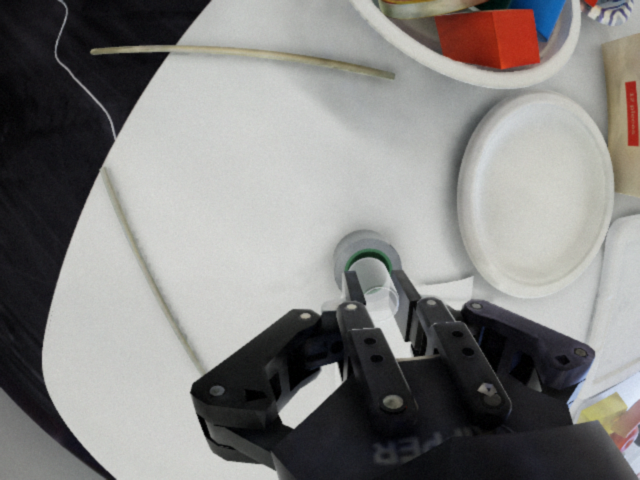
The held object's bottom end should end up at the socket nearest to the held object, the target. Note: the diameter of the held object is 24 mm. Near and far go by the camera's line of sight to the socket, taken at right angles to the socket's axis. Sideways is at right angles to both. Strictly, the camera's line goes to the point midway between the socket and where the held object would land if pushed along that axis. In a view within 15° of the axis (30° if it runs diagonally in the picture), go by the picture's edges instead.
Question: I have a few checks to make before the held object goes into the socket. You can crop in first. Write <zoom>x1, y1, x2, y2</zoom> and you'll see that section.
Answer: <zoom>300, 220, 400, 320</zoom>
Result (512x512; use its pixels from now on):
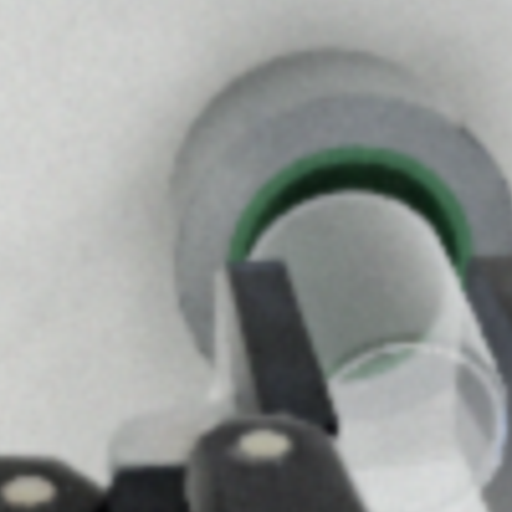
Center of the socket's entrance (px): [351, 266]
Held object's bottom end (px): [345, 292]
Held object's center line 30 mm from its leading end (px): [397, 415]
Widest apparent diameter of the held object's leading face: 213 px
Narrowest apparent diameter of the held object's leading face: 191 px
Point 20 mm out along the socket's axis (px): [378, 330]
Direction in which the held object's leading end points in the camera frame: [-0.03, -0.29, 0.96]
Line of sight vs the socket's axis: 22°
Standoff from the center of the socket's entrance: 7 mm
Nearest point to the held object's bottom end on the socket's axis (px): [360, 288]
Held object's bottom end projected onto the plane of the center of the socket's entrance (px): [337, 270]

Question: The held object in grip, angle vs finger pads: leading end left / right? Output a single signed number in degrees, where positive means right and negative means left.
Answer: 0

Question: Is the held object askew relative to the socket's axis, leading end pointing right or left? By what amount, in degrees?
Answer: Left, 1°

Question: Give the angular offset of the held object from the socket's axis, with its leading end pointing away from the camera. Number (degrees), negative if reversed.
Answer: -3
